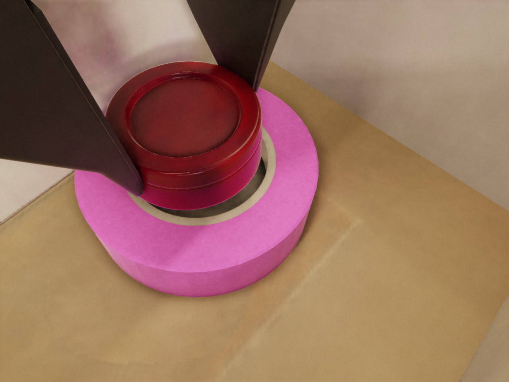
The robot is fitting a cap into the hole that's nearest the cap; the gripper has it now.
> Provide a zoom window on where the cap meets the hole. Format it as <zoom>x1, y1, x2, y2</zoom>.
<zoom>70, 60, 350, 340</zoom>
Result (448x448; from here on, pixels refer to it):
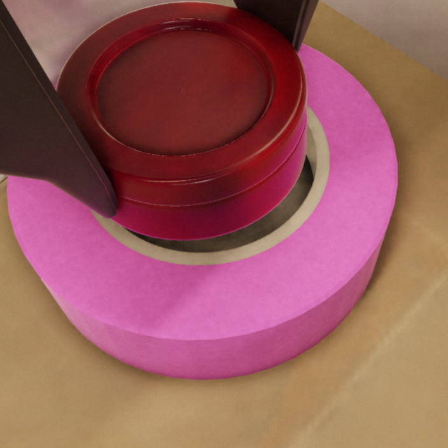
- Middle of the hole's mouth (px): (206, 154)
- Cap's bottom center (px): (193, 142)
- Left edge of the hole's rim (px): (93, 169)
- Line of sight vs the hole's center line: 38 degrees
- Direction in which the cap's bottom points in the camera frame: [-0.02, 0.54, 0.84]
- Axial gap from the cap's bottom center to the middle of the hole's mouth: 7.0 mm
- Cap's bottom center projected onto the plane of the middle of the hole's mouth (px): (196, 164)
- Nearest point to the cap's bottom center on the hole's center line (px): (203, 133)

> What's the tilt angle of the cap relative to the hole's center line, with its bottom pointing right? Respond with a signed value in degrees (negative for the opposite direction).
1

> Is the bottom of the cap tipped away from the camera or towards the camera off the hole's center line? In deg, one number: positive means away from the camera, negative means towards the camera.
-1

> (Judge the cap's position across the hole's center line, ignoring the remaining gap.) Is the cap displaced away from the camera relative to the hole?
No

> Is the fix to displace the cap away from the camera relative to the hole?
Yes
